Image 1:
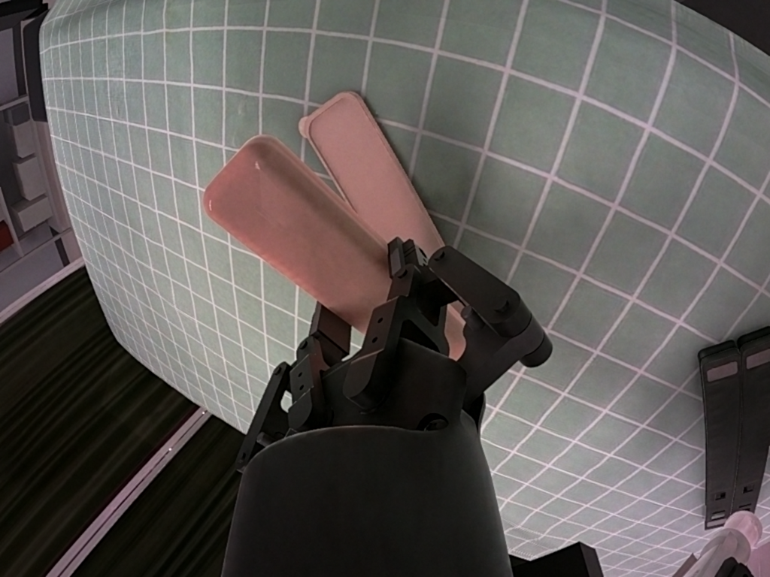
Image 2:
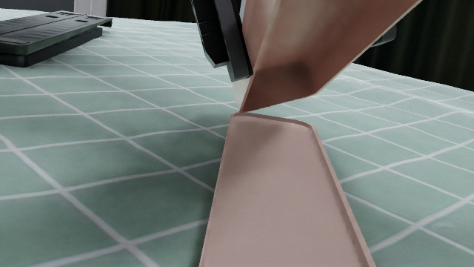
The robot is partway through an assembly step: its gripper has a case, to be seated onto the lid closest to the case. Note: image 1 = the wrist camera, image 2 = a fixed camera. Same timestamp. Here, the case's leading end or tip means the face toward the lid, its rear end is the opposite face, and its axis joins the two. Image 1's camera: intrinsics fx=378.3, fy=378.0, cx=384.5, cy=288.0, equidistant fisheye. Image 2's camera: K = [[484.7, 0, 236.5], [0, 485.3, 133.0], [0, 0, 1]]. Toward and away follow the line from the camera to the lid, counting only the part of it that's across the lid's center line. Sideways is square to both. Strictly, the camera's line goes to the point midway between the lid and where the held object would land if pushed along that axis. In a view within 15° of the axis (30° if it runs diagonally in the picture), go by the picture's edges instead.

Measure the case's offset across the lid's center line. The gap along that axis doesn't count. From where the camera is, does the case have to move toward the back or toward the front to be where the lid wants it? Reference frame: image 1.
front
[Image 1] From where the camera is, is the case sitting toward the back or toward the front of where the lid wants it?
back
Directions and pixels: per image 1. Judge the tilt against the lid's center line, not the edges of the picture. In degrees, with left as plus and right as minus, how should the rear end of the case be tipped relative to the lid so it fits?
+28°
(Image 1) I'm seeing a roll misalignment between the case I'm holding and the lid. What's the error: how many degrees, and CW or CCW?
6° CCW
